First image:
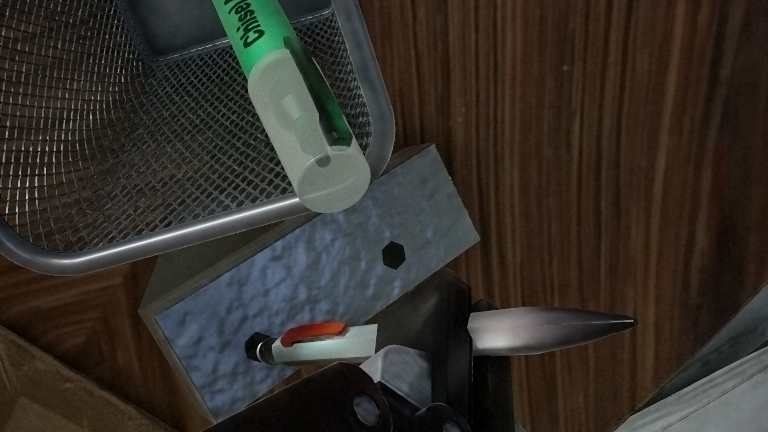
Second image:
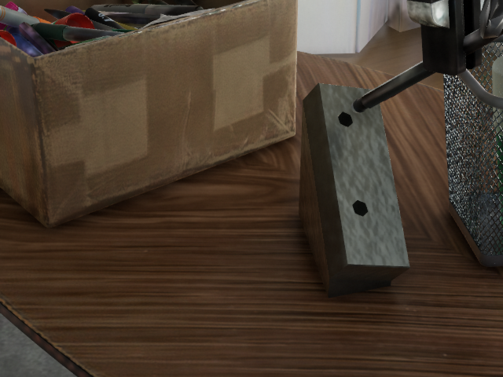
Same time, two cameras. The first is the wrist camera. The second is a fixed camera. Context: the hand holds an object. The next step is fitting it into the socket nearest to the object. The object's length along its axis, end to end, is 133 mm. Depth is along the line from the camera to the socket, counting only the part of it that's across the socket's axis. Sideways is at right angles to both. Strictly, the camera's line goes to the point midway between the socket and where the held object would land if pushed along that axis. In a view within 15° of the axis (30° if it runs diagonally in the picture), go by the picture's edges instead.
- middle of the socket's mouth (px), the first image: [258, 347]
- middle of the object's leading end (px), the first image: [266, 352]
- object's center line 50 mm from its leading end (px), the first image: [357, 344]
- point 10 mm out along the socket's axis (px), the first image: [270, 351]
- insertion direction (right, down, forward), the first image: [-0.47, 0.02, 0.88]
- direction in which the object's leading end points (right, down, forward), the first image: [-0.56, 0.17, 0.81]
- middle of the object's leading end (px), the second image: [355, 107]
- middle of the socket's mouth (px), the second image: [345, 119]
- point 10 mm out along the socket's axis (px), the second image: [353, 110]
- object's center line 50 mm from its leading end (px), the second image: [410, 77]
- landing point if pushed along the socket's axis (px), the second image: [346, 117]
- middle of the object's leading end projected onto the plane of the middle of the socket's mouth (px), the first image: [253, 347]
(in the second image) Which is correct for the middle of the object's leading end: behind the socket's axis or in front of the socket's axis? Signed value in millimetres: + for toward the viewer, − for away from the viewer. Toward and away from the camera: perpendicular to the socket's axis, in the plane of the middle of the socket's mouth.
-1.6
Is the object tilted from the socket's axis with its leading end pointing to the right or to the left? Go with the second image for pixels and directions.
left
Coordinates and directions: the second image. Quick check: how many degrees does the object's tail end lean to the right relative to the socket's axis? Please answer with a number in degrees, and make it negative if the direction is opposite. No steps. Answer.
10
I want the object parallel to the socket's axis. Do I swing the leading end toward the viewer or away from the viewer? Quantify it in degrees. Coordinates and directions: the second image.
toward, 4 degrees
